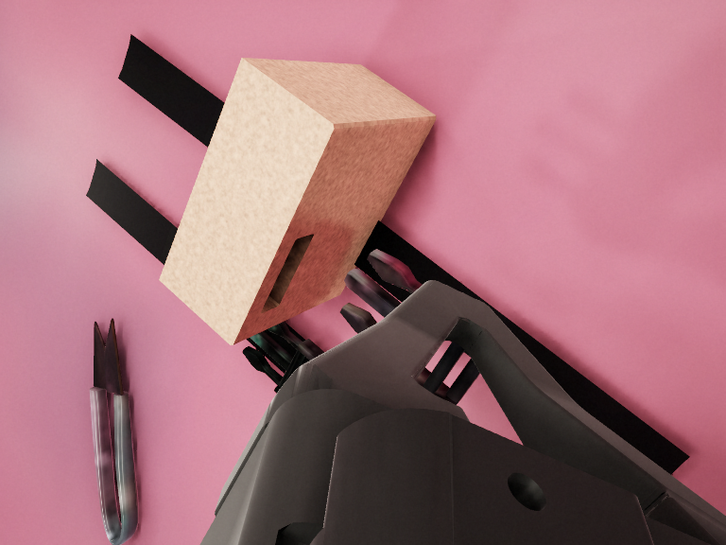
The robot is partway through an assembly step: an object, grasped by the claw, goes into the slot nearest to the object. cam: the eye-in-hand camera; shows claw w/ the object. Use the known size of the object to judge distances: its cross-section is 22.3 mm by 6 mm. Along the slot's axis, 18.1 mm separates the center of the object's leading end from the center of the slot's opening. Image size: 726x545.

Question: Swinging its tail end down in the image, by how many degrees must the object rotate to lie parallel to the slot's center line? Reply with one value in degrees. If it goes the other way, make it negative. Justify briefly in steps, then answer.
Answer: Leading end at (349, 274)
30 mm back along its center line: (454, 360)
If it were straight, that would be at (454, 359)
The difference has a component of 0.7 px down in the image
At about 4.74 px/mm, that's 0.7 / 4.74 = 0.1 mm
Its tail end leans asin(0.1 / 30) = 0° that way
Final answer: 0
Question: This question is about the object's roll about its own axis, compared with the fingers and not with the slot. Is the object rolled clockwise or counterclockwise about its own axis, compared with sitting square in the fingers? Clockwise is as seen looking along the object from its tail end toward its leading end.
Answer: counterclockwise
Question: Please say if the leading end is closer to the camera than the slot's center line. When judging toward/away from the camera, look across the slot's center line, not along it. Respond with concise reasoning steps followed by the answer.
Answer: Leading end at (349, 274), slot at (286, 274)
Gap along the axis ≈ 18.1 mm
Pushed straight in, it lands at (291, 227)
Its miss has a component of 26.1 px closer to the camera
Scale that way ≈ 1.63 px/mm
Offset = 26.1 / 1.63 = 16.0 mm
Final answer: yes
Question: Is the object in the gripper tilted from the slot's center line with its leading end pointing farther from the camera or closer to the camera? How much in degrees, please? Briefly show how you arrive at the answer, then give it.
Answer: Leading end at (349, 274)
30 mm back along its center line: (454, 360)
If it were straight, that would be at (454, 359)
The difference has a component of 0.4 px farther from the camera
At about 0.59 px/mm, that's 0.4 / 0.59 = 0.7 mm
Its tail end leans asin(0.7 / 30) = 1° that way, so its leading end points closer to the camera
Final answer: 1 deg closer
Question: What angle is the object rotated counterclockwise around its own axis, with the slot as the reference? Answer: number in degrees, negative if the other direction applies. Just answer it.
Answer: 7
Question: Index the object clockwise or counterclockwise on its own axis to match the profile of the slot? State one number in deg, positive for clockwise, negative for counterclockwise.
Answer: 7
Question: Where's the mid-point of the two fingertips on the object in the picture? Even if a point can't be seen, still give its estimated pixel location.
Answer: (427, 337)
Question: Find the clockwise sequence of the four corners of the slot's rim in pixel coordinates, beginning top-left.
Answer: (295, 239), (314, 233), (278, 306), (259, 314)
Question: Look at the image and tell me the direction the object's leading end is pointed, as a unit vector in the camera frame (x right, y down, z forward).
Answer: [-0.75, -0.60, 0.28]
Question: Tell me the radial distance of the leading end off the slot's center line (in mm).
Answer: 18.5
